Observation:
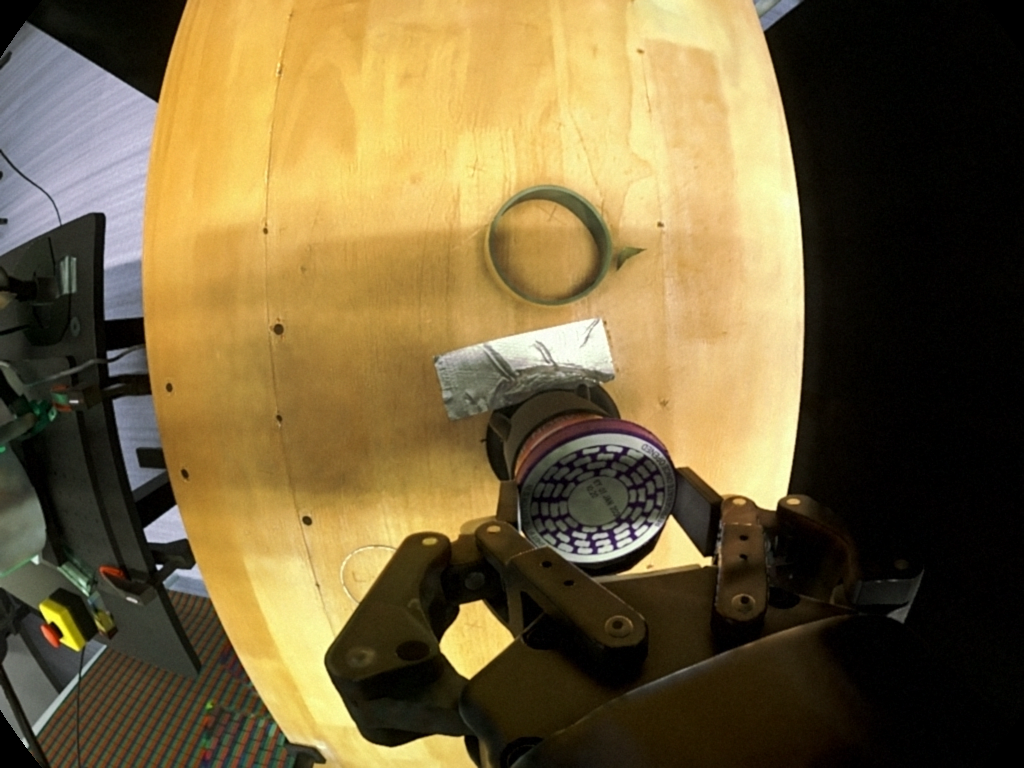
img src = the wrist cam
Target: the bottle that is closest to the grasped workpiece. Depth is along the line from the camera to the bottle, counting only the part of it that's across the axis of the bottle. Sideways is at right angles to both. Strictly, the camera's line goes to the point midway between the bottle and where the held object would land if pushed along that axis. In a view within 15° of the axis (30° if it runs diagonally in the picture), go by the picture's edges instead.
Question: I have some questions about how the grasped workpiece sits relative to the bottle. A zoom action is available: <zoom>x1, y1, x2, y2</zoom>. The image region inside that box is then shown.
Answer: <zoom>430, 270, 760, 600</zoom>
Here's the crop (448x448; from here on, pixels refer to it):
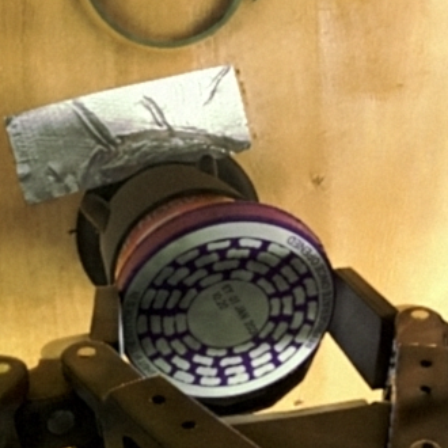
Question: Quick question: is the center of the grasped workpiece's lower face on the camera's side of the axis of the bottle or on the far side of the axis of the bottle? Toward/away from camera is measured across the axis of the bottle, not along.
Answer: camera's side
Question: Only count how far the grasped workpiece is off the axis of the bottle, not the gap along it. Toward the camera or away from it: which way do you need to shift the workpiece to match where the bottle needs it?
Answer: Away
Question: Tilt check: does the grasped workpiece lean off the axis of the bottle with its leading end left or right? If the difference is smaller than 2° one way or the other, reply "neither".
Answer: right
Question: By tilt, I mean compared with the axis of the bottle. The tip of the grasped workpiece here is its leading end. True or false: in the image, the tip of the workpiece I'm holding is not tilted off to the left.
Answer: True
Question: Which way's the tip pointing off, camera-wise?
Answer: Toward the camera.
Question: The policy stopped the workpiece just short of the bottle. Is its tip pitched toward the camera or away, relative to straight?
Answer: Its tip is pitched toward the camera.
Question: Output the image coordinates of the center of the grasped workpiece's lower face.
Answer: (224, 301)
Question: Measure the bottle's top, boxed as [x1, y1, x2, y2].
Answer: [152, 266, 321, 419]
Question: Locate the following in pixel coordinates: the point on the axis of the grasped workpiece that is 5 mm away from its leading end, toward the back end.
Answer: (227, 310)
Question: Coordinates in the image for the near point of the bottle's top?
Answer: (200, 281)
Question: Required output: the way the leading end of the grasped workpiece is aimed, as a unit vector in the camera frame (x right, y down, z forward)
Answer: [-0.01, -0.35, 0.94]
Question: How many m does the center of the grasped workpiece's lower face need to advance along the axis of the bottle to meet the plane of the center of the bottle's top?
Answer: 0.0116 m
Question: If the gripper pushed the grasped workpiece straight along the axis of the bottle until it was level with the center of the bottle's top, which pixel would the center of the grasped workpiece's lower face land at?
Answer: (215, 286)
